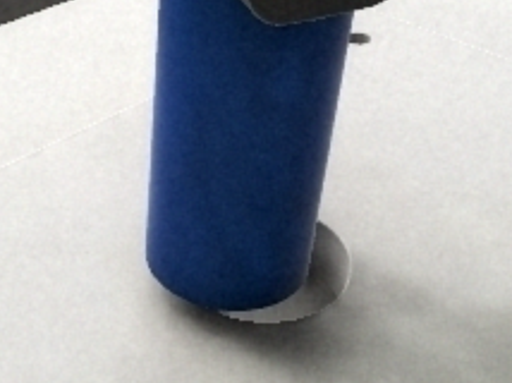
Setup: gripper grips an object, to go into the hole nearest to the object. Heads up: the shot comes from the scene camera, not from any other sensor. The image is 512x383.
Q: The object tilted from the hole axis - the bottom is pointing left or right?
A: Left
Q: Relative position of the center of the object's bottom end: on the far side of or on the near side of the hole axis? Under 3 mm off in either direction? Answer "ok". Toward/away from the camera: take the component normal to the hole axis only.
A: ok
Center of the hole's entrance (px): [262, 258]
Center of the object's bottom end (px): [226, 257]
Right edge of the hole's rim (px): [350, 260]
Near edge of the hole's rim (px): [263, 321]
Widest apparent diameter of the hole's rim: 174 px
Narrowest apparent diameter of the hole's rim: 115 px
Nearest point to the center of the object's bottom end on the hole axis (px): [262, 249]
